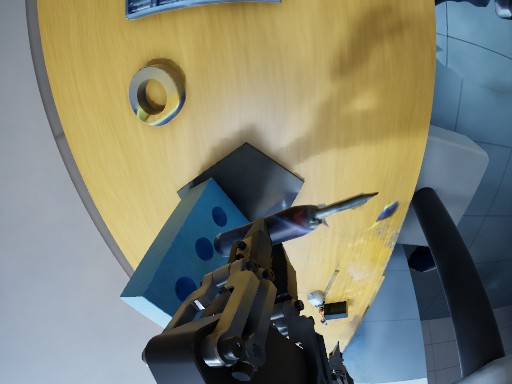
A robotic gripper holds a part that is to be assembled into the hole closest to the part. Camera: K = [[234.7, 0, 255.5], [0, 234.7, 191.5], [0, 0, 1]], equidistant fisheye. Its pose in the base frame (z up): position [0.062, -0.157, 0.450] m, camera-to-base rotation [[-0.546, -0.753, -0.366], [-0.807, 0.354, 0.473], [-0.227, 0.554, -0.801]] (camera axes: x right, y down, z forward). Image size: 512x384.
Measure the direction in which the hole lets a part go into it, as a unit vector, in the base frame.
[0.00, 1.00, 0.00]
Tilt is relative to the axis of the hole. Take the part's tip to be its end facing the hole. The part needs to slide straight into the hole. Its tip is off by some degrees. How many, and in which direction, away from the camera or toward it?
6 degrees, away from the camera.
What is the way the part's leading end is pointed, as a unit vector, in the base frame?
[-0.05, 1.00, -0.08]
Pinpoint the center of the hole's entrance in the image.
(204, 248)
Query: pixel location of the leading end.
(220, 246)
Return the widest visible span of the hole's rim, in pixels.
25 px
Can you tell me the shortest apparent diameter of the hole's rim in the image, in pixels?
17 px
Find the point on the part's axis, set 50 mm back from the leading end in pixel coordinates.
(266, 231)
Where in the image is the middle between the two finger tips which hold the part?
(267, 226)
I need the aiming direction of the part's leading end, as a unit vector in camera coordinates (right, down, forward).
[-0.76, 0.35, 0.55]
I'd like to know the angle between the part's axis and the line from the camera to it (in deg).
43°
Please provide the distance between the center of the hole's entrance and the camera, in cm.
21.6 cm
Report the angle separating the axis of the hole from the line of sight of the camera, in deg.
45°
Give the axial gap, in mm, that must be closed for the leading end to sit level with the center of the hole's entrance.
19 mm
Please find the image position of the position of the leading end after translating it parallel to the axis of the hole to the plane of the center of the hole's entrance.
(205, 250)
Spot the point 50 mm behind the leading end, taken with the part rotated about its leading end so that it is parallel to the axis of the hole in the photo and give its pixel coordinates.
(269, 230)
